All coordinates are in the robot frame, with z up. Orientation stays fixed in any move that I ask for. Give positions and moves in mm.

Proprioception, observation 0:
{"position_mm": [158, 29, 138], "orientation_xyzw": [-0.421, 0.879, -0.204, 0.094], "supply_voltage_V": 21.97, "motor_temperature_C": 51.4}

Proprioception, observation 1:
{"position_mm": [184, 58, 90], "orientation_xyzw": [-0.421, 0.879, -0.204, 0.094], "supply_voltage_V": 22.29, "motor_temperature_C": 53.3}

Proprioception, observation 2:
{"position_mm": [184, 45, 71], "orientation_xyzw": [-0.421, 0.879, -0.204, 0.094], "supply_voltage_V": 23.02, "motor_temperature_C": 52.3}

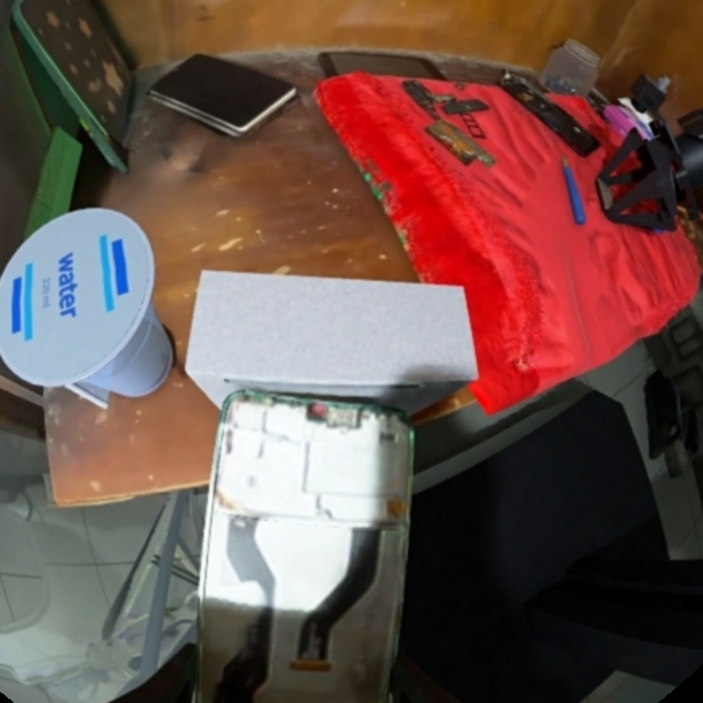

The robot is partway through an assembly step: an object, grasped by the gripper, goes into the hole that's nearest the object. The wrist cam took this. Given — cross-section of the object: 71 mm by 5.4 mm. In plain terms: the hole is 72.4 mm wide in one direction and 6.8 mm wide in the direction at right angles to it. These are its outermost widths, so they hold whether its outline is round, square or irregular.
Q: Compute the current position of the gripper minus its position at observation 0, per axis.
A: [26, 16, -67]
